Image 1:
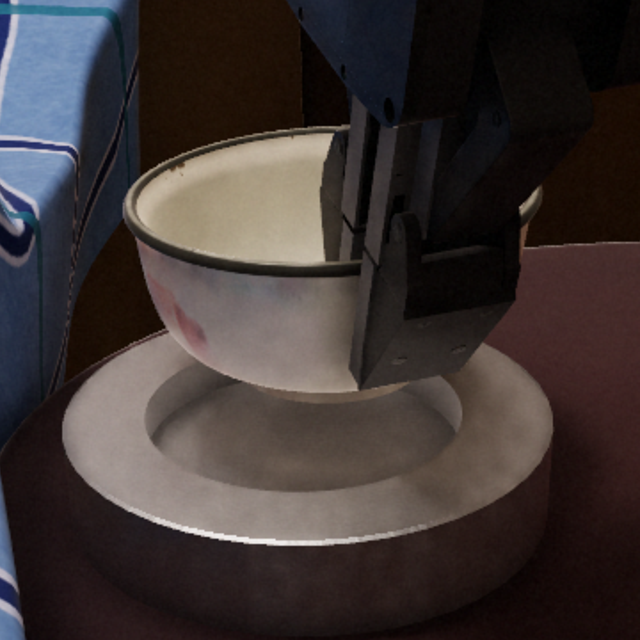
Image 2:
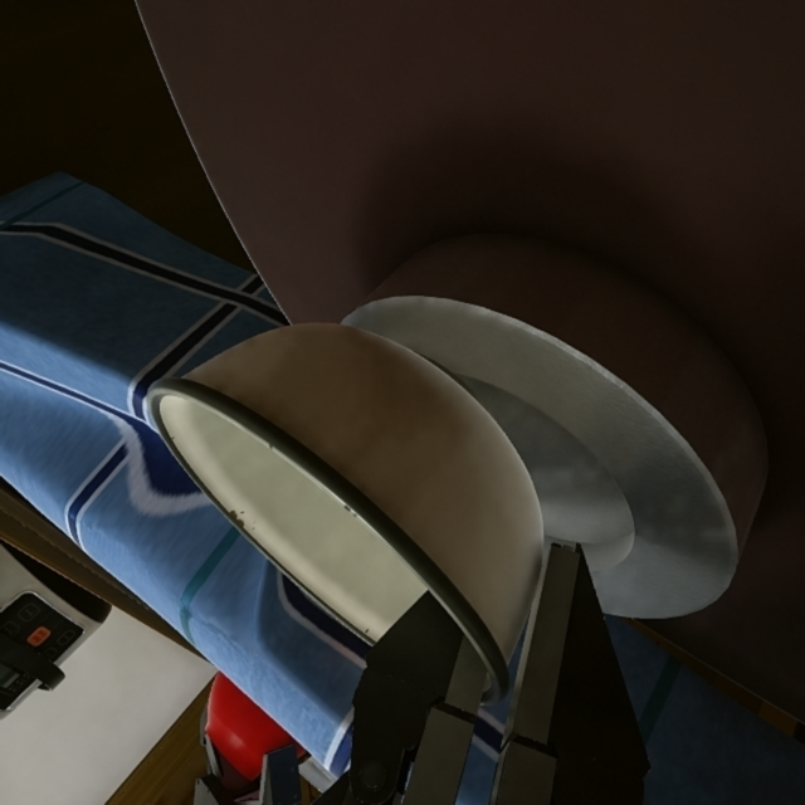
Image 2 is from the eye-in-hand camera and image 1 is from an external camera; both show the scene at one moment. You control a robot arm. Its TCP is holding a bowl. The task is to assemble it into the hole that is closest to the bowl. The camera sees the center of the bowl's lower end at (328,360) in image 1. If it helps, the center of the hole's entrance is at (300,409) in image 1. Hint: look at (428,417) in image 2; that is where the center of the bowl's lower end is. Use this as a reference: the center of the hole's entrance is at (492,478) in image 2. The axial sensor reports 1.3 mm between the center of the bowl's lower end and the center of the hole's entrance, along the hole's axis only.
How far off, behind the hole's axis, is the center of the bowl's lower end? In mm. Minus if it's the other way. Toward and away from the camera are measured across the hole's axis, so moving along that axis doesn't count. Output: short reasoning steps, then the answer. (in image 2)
Image 2: leading end at (428,417), hole at (492,478)
Image 1: leading end at (328,360), hole at (300,409)
Let g be the gap along the axis, d the offset away from image 2's camera, and s the offset to the right in image 2
s ≈ -25.5 mm
In image 2 it looks -4.0 mm out along the axis: 0.88 g + 0.47 d + 0.04 s = -4.0
In image 1 it looks 8.2 mm across the axis (right is positive): -1.0 d + 0.02 s = 8.2
Solving: g = 1.3 mm, d = -8.7 mm
Final answer: -8.7

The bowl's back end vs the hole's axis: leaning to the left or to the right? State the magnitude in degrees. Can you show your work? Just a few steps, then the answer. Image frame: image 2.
Leading end at (428,417)
50 mm back along its center line: (310,553)
If it were straight, that would be at (313,555)
The difference has a component of 3.4 px to the left
At about 4.1 px/mm, that's 3.4 / 4.1 = 0.8 mm
Its back end leans asin(0.8 / 50) = 1° that way, so its leading end points to the right
Final answer: Left, 1 degree
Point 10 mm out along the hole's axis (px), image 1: (299,376)
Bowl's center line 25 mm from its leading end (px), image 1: (327,277)
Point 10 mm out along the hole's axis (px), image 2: (474,504)
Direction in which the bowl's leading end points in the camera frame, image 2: [0.59, -0.65, 0.47]
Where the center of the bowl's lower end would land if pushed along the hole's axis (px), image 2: (430,414)
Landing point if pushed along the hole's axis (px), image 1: (328,364)

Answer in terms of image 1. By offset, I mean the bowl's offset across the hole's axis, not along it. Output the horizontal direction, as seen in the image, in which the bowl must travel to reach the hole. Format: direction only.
left
